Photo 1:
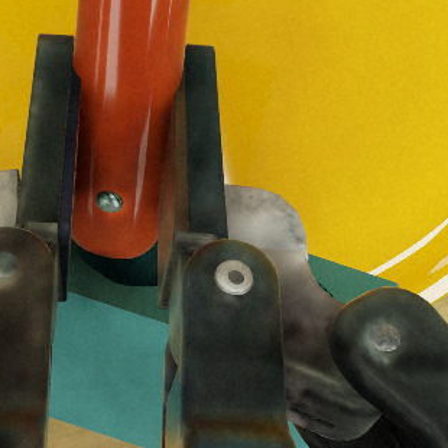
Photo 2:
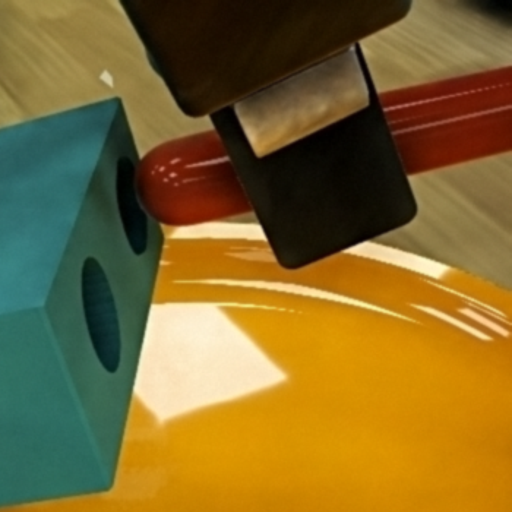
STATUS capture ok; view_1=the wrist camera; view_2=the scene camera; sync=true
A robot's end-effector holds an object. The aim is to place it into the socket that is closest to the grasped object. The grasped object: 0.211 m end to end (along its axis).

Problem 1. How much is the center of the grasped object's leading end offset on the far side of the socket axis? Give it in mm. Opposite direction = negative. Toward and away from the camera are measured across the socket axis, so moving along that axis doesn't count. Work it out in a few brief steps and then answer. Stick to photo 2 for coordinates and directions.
Photo 2: leading end at (135, 192), socket at (132, 205)
Photo 1: leading end at (111, 247), socket at (126, 250)
Let g be the gap along the axis, d the offset away from photo 2's camera, and s the offset downward in photo 2
s ≈ -1.8 mm
In photo 2 it looks 0.9 mm out along the axis: 0.97 g + 0.22 d = 0.9
In photo 1 it looks -2.8 mm across the axis (right is positive): -0.97 d + 0.25 s = -2.8
Solving: g = 0.4 mm, d = 2.4 mm
Final answer: 2.4
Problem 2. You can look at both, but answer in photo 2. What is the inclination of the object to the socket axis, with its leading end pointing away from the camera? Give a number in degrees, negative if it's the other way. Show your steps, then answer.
If it were straight, the object would be seen about 77° from end-on
It's seen about 91° from end-on
Its rear end leans 91 - 77 = 14° further from the camera, so its leading end points nearer to the camera
Final answer: -14
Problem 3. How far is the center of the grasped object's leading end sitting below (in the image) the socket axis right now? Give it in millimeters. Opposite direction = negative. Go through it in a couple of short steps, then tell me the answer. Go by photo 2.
Leading end at (135, 192), socket at (132, 205)
Gap along the axis ≈ 0.4 mm
Pushed straight in, it lands at (133, 193)
Its miss has a component of 11.5 px toward the top of the picture
Scale that way ≈ 6.38 px/mm
Offset = 11.5 / 6.38 = 1.8 mm
Final answer: -1.8
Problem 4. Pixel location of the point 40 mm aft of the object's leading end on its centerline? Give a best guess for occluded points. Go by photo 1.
(127, 61)
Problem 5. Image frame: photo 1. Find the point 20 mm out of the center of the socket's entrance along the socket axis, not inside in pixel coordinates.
(157, 180)
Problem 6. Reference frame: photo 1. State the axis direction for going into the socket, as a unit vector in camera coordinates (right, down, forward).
[-0.24, 0.66, 0.71]
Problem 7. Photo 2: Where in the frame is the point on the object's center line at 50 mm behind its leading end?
(453, 119)
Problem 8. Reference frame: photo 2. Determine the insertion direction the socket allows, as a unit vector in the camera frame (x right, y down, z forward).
[-0.93, 0.18, 0.32]
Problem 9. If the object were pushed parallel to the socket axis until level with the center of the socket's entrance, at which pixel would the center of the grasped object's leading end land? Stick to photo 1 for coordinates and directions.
(110, 248)
